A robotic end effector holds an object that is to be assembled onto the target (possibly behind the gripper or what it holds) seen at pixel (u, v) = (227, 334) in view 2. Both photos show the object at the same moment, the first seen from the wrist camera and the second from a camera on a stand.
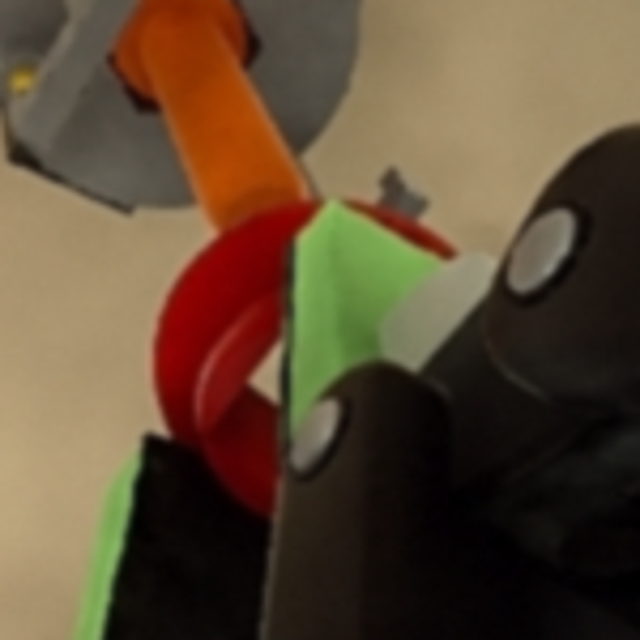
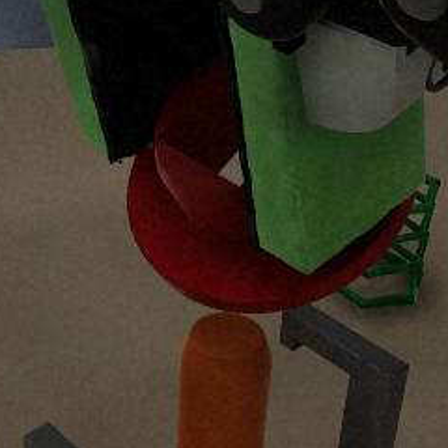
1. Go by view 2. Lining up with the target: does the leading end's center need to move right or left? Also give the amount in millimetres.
4.4 mm left
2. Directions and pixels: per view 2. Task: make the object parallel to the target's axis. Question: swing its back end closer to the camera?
no
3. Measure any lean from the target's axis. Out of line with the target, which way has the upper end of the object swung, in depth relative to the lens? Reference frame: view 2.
Toward the lens
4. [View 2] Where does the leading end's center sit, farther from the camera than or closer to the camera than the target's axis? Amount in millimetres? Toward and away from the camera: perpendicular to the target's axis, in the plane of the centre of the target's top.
1.1 mm farther
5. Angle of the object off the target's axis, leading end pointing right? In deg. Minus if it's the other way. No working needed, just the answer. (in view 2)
20
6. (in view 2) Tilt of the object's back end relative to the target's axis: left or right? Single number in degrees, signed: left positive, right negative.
20
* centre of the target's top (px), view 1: [264, 220]
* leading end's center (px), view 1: [335, 371]
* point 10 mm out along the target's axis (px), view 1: [284, 262]
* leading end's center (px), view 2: [270, 182]
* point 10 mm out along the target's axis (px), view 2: [230, 281]
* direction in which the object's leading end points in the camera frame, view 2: [0.42, 0.51, 0.75]
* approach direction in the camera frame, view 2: [0.01, 0.85, 0.53]
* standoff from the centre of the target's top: 26.6 mm
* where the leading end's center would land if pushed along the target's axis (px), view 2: [257, 332]
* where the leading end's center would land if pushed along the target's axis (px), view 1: [276, 246]
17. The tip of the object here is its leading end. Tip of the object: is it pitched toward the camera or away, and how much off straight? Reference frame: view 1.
Away, 28°
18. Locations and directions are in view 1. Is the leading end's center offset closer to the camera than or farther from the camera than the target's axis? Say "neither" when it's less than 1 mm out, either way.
farther
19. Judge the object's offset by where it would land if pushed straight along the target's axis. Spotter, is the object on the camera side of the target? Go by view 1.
No
